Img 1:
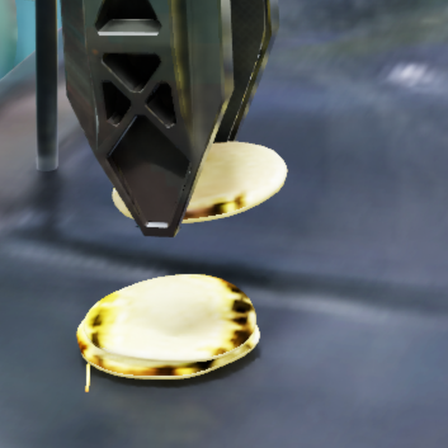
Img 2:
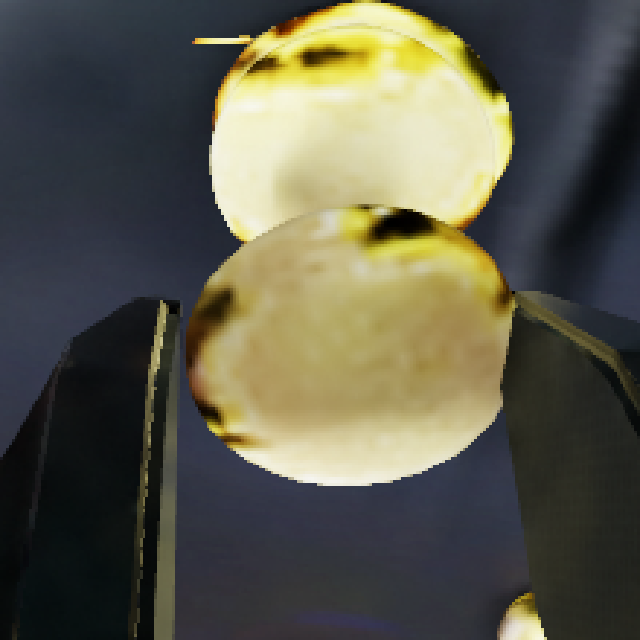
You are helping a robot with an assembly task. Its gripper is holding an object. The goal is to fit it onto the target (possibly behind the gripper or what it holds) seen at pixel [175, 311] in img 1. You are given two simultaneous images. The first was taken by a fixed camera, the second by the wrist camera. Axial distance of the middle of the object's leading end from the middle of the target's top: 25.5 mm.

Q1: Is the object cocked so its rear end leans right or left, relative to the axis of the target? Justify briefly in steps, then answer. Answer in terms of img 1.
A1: Leading end at [201, 190]
10 mm back along its center line: [192, 141]
If it were straight, that would be at [198, 141]
The difference has a component of 6.4 px left
At about 5.43 px/mm, that's 6.4 / 5.43 = 1.2 mm
Its rear end leans asin(1.2 / 10) = 7° that way, so its leading end points right
=> left

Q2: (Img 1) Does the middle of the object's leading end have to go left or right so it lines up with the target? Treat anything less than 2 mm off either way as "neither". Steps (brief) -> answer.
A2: Leading end at [201, 190], target at [175, 311]
Gap along the axis ≈ 25.5 mm
Pushed straight on, it lands at [206, 313]
Its miss has a component of 31.5 px right
Scale that way ≈ 5.27 px/mm
Offset = 31.5 / 5.27 = 6.0 mm
=> left

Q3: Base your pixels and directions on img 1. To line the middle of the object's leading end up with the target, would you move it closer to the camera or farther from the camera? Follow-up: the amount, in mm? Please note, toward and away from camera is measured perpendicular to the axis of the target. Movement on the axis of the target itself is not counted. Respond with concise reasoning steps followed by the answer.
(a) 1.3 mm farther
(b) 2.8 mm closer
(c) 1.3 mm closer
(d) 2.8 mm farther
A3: Img 1: leading end at [201, 190], target at [175, 311]
Img 2: leading end at [356, 346], target at [353, 172]
Let g be the gap along the axis, d the offset away from img 1's camera, and s the offset to the right in img 1
s ≈ 6.0 mm
In img 1 it looks 22.2 mm out along the axis: 0.9 g + 0.45 d = 22.2
In img 2 it looks -0.4 mm across the axis (right is positive): 0.99 d + 0.15 s = -0.4
Solving: g = 25.3 mm, d = -1.3 mm
=> a

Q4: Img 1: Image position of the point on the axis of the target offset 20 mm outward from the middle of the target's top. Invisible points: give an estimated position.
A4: [170, 216]

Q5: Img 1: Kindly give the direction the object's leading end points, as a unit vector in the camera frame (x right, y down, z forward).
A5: [0.19, 0.89, 0.41]

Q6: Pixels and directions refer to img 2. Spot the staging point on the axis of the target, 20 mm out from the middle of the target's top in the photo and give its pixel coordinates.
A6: [357, 267]

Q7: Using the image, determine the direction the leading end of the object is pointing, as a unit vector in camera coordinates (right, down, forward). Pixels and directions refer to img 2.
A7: [0.06, -0.44, 0.90]

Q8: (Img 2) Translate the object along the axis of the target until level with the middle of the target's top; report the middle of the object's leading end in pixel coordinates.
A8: [351, 216]

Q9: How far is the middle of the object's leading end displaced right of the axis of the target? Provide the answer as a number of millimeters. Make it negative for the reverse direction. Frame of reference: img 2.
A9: -0.4

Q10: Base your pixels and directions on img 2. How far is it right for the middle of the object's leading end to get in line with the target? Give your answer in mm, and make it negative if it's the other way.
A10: 0.4
